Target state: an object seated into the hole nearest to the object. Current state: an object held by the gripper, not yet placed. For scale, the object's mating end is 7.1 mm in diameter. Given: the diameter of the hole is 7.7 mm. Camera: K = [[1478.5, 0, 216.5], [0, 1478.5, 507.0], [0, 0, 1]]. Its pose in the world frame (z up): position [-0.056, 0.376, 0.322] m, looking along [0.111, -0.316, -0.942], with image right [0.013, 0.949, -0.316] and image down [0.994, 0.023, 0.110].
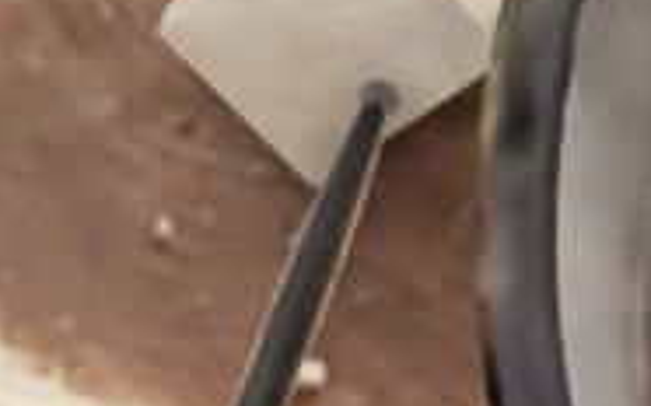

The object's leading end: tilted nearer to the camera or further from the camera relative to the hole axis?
Further
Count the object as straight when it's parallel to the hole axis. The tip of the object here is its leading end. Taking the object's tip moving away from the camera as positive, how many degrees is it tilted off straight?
2°
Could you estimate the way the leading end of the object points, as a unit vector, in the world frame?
[-0.64, 0.05, -0.76]
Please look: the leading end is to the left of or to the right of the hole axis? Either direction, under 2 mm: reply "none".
none
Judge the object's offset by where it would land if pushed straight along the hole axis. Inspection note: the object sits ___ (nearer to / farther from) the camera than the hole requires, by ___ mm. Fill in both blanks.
Farther from, 2 mm
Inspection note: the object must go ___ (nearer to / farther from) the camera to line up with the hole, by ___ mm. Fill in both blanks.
Nearer to, 2 mm
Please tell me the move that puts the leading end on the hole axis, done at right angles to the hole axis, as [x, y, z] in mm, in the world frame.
[-1.1, 0.8, 1.1]
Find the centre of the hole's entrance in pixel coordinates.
x=378, y=99
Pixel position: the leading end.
x=375, y=107
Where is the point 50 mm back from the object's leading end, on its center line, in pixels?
x=306, y=283
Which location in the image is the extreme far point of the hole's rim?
x=372, y=116
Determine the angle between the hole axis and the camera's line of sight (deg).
36 deg
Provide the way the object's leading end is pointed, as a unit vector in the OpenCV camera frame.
[0.28, -0.72, 0.63]
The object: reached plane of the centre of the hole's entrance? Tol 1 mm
Yes
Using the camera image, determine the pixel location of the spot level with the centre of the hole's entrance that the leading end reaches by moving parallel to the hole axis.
x=375, y=106
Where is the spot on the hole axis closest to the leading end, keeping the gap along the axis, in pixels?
x=378, y=99
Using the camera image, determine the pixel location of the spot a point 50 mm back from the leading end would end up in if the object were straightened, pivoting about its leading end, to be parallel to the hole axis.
x=304, y=292
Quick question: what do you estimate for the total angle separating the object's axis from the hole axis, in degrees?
2 deg
